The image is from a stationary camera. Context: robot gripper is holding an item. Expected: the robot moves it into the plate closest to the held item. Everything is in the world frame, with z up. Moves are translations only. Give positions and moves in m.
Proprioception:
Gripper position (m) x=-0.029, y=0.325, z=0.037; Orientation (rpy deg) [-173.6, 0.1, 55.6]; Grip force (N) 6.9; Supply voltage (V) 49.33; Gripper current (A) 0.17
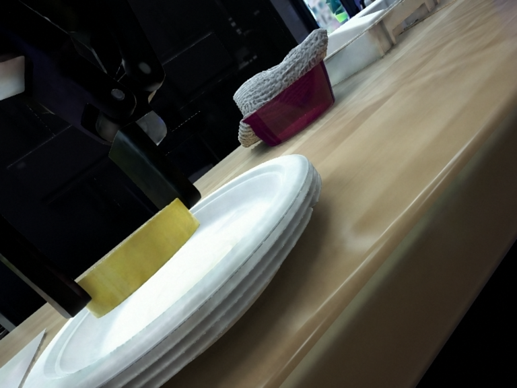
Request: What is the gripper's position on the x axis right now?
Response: -0.029 m
